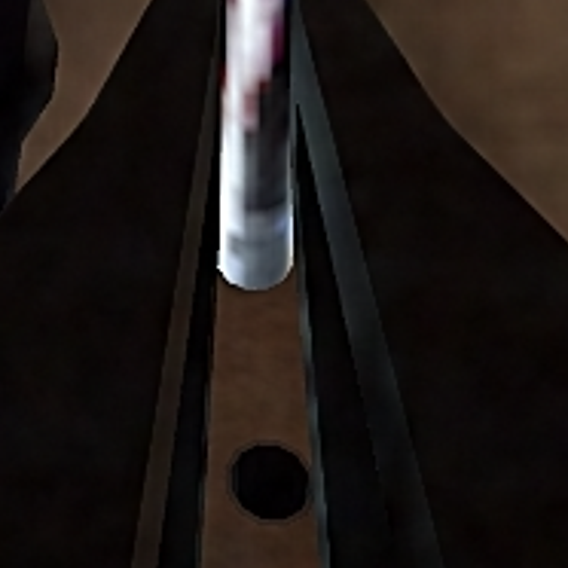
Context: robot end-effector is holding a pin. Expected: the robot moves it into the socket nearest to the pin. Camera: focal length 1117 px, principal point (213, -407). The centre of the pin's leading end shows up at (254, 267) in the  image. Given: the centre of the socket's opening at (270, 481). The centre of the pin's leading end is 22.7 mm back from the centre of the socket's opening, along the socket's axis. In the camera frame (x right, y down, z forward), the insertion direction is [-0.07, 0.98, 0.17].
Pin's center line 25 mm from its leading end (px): (255, 47)
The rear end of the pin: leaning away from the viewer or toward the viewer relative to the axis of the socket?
Toward
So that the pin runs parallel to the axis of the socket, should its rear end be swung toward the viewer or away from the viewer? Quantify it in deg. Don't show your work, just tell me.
Away, 4°
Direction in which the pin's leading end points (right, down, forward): [0.01, 0.97, 0.24]
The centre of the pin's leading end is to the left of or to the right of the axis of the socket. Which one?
Left
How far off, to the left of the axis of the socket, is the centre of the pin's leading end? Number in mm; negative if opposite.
3.4
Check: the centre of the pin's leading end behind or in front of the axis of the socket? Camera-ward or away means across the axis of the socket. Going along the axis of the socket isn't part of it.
Behind
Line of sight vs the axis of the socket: 42°
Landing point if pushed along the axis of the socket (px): (238, 461)
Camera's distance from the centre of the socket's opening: 14.5 cm
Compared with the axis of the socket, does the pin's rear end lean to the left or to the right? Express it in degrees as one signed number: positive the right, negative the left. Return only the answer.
-4
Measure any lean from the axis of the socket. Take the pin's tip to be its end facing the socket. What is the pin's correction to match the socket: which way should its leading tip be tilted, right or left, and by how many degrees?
Left, 4 degrees
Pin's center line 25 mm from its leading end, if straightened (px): (273, 37)
